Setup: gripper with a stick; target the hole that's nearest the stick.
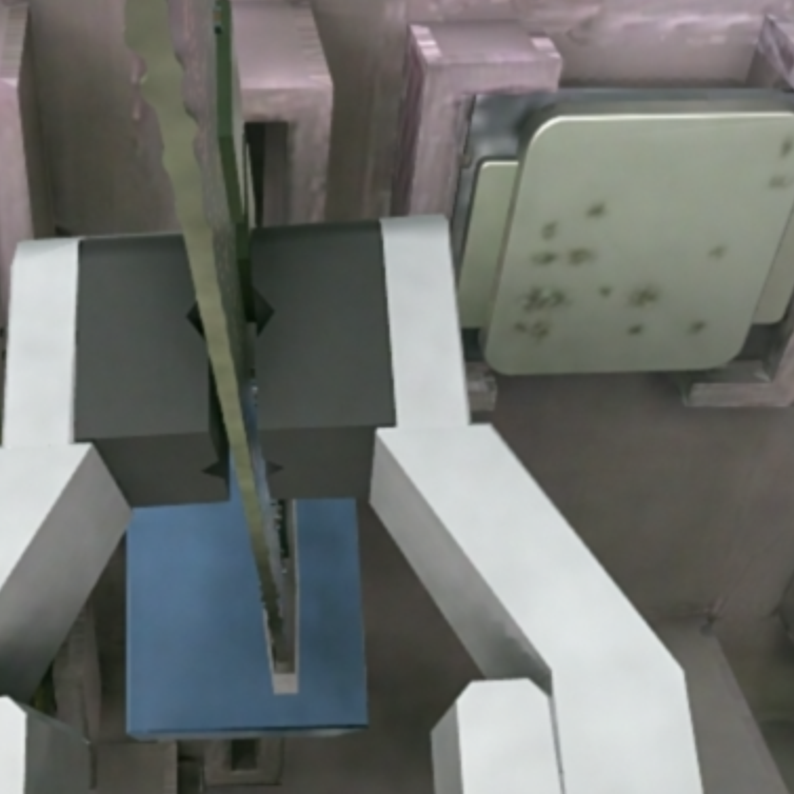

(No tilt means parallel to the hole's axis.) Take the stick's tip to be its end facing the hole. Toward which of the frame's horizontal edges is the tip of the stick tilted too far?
Toward the bottom edge

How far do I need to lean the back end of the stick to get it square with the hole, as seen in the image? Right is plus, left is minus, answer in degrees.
7°

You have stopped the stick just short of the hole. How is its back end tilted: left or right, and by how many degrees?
Left, 7°
